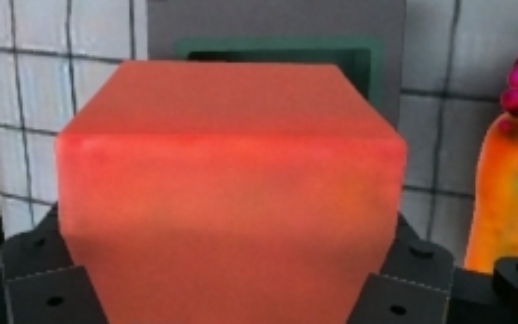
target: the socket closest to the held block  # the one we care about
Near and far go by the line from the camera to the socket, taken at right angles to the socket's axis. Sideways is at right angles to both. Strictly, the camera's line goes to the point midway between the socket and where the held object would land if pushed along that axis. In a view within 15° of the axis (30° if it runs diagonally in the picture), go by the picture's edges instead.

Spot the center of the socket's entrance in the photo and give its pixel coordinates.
(279, 139)

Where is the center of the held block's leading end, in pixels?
(226, 160)

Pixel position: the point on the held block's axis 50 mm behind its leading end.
(225, 244)

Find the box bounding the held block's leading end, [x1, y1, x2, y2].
[121, 58, 337, 252]

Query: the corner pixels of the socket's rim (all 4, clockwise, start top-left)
(187, 51), (371, 47), (362, 219), (190, 229)

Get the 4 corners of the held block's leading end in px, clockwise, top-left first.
(121, 58), (337, 63), (321, 252), (128, 247)

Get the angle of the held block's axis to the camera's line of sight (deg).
24°

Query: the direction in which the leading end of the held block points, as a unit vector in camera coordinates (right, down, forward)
[0.02, -0.28, 0.96]

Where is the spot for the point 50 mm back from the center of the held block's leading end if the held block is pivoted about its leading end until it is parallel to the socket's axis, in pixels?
(254, 228)

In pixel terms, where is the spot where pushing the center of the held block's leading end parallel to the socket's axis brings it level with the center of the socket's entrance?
(218, 141)

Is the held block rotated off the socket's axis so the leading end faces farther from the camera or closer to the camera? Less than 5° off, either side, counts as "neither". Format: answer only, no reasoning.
neither

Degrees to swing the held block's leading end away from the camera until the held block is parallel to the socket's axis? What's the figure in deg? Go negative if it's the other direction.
0

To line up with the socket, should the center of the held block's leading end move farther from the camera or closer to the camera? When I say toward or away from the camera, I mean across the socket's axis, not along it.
Farther

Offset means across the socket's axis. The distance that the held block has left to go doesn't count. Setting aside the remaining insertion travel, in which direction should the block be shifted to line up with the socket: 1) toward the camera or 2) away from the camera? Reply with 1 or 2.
2

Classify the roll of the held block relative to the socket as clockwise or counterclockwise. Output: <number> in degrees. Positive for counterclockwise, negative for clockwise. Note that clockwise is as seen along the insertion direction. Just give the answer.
-1

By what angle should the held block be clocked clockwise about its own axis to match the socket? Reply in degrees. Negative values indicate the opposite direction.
-1

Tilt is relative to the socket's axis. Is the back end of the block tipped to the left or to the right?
left

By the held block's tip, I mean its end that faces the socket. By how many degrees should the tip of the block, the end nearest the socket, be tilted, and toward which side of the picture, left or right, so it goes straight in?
9° to the left
